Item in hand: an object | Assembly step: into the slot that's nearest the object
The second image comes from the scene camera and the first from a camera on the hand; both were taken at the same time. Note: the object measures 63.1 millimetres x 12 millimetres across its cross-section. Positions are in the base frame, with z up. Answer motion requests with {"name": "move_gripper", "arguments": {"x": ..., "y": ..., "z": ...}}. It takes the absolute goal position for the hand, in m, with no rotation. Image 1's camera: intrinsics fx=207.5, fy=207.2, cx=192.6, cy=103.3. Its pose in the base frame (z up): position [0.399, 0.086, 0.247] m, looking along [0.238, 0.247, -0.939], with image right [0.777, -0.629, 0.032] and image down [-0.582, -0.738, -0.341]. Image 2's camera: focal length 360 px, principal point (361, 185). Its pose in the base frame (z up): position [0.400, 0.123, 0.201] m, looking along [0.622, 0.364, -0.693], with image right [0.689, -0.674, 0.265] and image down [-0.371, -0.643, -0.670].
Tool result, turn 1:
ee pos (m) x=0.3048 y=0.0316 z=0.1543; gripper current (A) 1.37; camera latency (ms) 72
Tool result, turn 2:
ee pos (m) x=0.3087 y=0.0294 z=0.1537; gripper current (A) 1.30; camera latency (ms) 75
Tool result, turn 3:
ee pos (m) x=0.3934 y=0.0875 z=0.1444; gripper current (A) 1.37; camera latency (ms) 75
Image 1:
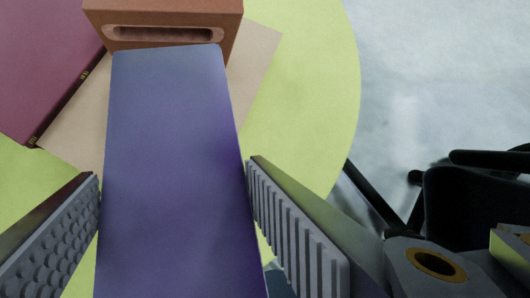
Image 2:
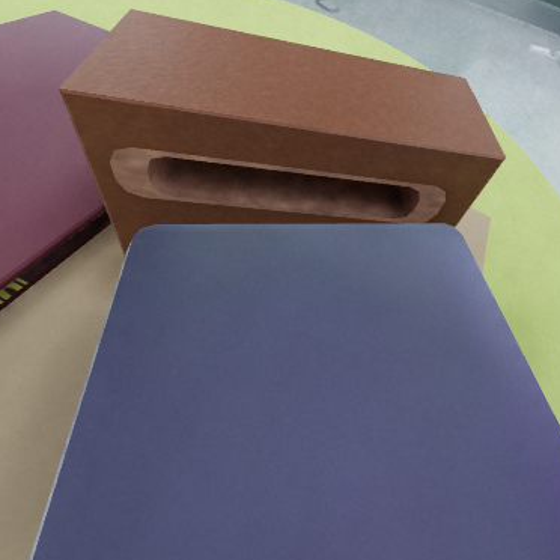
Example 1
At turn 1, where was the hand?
x=0.3048 y=0.0316 z=0.1543
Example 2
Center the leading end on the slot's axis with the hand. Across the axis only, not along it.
{"name": "move_gripper", "arguments": {"x": 0.3902, "y": 0.0901, "z": 0.1380}}
